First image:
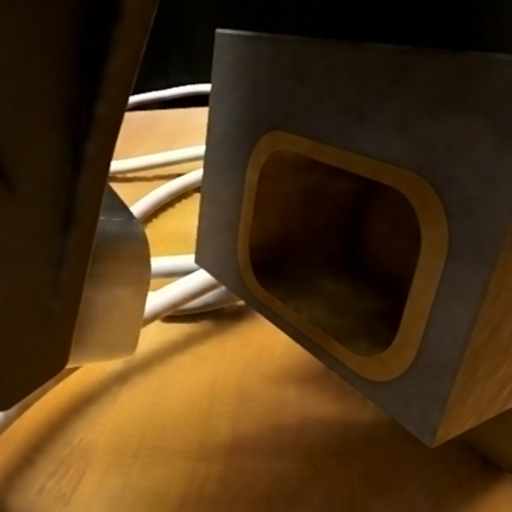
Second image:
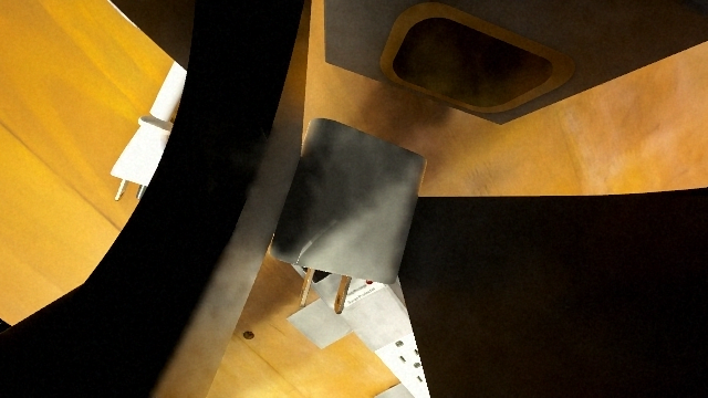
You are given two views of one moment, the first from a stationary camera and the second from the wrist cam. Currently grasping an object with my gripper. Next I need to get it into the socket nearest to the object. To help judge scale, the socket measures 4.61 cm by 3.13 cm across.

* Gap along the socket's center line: 32.6 mm
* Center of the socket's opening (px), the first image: [318, 246]
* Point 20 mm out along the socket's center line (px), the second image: [447, 128]
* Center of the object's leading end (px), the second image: [365, 148]
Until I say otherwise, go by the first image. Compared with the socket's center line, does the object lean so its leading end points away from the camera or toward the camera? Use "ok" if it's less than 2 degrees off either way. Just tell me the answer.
ok
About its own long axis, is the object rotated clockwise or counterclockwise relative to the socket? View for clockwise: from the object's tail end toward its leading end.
Clockwise
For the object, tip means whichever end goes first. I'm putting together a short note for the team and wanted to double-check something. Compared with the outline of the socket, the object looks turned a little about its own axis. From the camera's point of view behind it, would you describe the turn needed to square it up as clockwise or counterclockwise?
Counterclockwise
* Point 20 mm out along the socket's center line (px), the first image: [229, 254]
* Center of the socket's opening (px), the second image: [462, 72]
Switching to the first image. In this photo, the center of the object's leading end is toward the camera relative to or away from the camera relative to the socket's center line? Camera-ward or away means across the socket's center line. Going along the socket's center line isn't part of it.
Away
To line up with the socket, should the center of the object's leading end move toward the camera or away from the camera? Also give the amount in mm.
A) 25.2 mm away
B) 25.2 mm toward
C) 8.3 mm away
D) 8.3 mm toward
B
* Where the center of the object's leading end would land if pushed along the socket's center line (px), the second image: [390, 62]
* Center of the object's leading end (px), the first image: [104, 254]
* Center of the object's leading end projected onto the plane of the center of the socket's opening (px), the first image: [246, 244]
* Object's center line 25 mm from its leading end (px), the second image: [346, 215]
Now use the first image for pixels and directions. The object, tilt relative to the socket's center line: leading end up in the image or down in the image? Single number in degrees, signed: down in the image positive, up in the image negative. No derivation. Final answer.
4
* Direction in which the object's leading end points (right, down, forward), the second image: [0.28, -0.96, 0.09]
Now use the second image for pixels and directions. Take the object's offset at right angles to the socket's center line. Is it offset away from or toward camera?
Away
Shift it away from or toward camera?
Toward
